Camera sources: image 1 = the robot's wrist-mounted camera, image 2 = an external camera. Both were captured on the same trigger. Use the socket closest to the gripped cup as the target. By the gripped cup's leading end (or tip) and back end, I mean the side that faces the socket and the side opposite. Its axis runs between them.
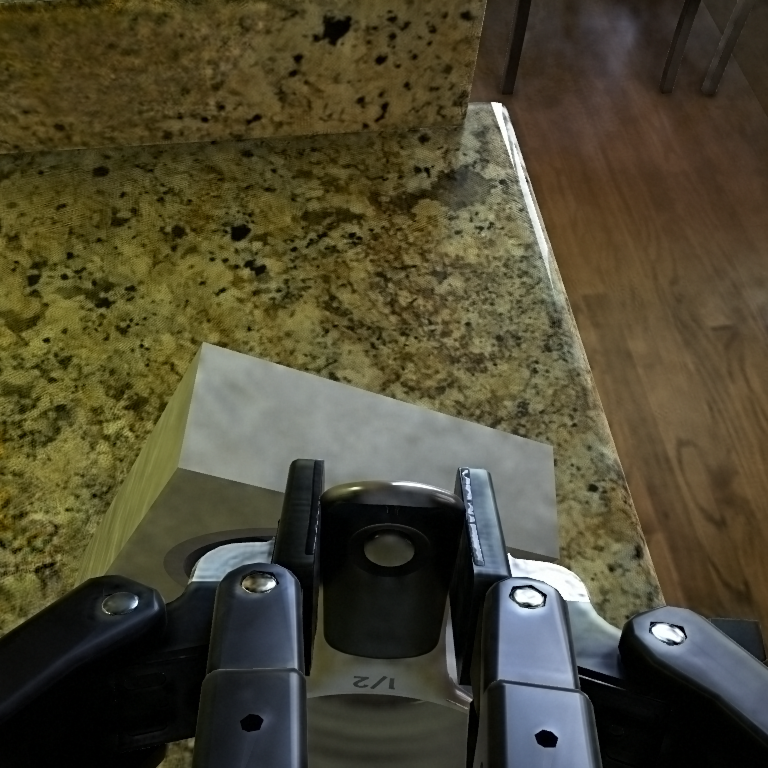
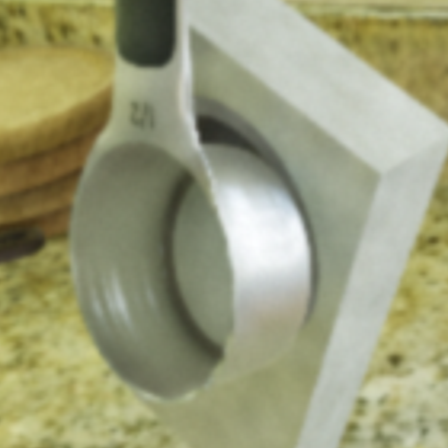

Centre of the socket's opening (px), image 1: (306, 580)
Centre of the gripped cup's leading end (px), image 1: (375, 642)
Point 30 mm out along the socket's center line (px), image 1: (294, 687)
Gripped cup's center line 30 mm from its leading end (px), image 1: (371, 747)
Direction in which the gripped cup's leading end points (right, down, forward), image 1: [0.03, -0.65, 0.76]
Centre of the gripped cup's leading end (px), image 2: (234, 262)
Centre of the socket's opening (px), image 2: (225, 227)
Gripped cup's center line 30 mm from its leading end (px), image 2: (158, 274)
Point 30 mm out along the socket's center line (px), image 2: (157, 266)
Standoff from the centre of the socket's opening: 17 mm
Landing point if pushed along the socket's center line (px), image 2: (271, 240)
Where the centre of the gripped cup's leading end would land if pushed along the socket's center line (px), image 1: (378, 584)
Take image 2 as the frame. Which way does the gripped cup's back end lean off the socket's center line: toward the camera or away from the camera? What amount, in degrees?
Toward, 10°
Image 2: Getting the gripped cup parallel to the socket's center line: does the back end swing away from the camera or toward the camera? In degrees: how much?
Away, 10°
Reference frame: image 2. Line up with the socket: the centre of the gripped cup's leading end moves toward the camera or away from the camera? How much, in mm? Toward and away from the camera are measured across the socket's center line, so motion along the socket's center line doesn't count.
Away, 19 mm
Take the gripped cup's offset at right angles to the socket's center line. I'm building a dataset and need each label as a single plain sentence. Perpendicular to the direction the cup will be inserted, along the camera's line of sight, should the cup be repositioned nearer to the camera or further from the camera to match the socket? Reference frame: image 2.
It should be repositioned further from the camera.
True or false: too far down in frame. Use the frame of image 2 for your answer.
True
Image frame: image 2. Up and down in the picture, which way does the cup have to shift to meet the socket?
Up
